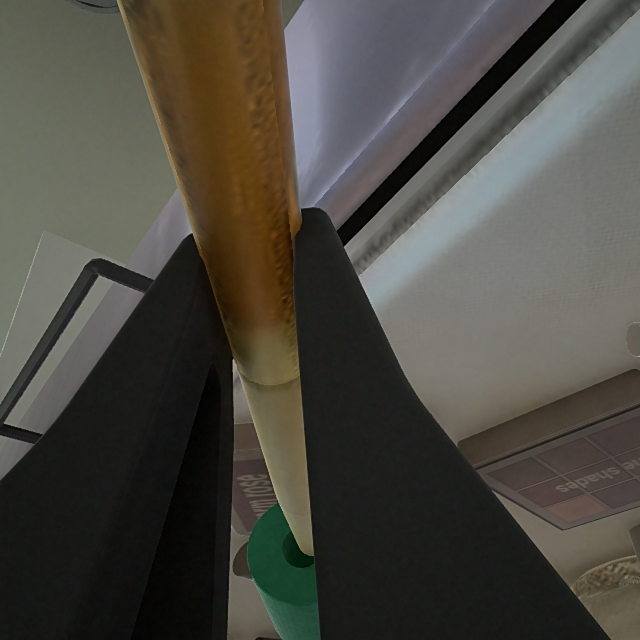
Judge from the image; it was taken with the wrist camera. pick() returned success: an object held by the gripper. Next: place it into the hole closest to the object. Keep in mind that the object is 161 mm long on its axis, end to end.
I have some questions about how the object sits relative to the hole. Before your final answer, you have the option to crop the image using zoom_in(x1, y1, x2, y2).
zoom_in(180, 390, 430, 640)
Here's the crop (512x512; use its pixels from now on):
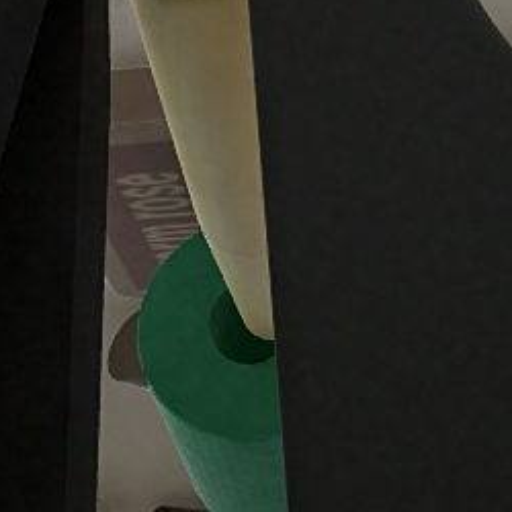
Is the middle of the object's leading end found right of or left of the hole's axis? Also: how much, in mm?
right, 3 mm
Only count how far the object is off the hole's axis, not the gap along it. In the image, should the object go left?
Yes
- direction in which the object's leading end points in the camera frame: [0.07, 0.59, 0.81]
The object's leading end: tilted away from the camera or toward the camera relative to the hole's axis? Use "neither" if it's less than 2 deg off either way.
away
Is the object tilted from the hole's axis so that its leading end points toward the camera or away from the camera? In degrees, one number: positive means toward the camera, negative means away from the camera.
-5
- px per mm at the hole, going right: 8.0
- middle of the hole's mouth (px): x=249, y=322
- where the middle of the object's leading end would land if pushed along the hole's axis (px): x=286, y=369
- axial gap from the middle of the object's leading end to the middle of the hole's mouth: 18 mm
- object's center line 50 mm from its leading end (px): x=224, y=119
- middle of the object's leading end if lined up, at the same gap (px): x=233, y=260
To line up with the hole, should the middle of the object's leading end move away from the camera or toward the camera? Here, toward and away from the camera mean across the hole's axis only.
away
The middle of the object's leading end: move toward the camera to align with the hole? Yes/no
no
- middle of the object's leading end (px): x=273, y=310
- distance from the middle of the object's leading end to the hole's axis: 8 mm
